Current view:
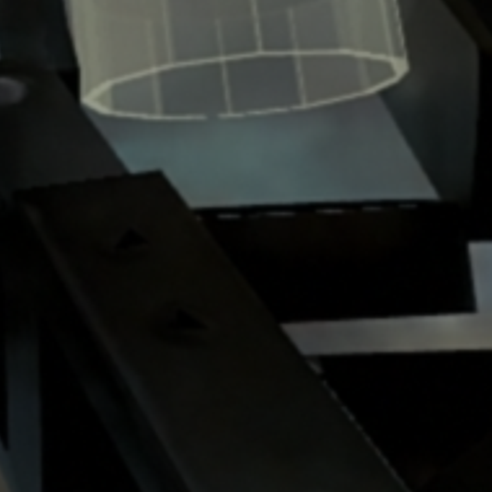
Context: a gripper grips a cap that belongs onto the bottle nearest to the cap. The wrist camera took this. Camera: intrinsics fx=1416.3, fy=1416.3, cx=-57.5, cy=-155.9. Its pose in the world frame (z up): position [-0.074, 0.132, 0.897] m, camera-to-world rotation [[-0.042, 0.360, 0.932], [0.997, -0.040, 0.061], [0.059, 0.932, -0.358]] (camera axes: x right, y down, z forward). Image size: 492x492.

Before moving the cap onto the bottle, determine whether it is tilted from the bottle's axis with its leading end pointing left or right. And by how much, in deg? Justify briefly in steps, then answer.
Leading end at [255, 207]
10 mm back along its center line: [264, 308]
If it were straight, that would be at [268, 308]
The difference has a component of 3.8 px left
At about 9.99 px/mm, that's 3.8 / 9.99 = 0.4 mm
Its back end leans asin(0.4 / 10) = 2° that way, so its leading end points right
Answer: Right, 2°
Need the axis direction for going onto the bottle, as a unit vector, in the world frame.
[0.00, 0.00, -1.00]
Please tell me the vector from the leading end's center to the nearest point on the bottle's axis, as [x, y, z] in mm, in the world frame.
[2.2, 1.0, 0.0]
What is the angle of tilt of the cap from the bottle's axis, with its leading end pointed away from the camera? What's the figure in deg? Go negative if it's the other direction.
-8
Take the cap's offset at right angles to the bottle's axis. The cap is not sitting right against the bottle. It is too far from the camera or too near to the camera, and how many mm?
Too near to the camera, by 2.4 mm.
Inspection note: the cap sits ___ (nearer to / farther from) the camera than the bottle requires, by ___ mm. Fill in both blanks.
Nearer to, 2.4 mm
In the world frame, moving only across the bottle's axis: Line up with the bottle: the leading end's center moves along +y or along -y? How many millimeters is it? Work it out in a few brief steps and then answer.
Move right ≈ 0.4 mm, along [-0.26, 0.97, 0.00]
Move farther from the camera ≈ 2.4 mm, along [0.97, 0.26, 0.00]
y: 0.4 × 0.97 + 2.4 × 0.26 = 1.0 mm
Answer: +y, 1.0 mm
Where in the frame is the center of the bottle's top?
[243, 88]
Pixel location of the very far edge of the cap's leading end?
[255, 202]
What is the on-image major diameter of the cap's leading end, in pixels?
400 px
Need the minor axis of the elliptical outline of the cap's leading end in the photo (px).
14 px
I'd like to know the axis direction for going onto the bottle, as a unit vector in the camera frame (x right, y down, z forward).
[-0.06, -0.93, 0.36]
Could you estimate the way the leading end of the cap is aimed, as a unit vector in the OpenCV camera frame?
[-0.05, -0.97, 0.23]
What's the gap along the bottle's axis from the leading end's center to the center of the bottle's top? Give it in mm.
12.9 mm
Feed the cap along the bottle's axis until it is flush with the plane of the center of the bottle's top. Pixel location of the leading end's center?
[238, 85]
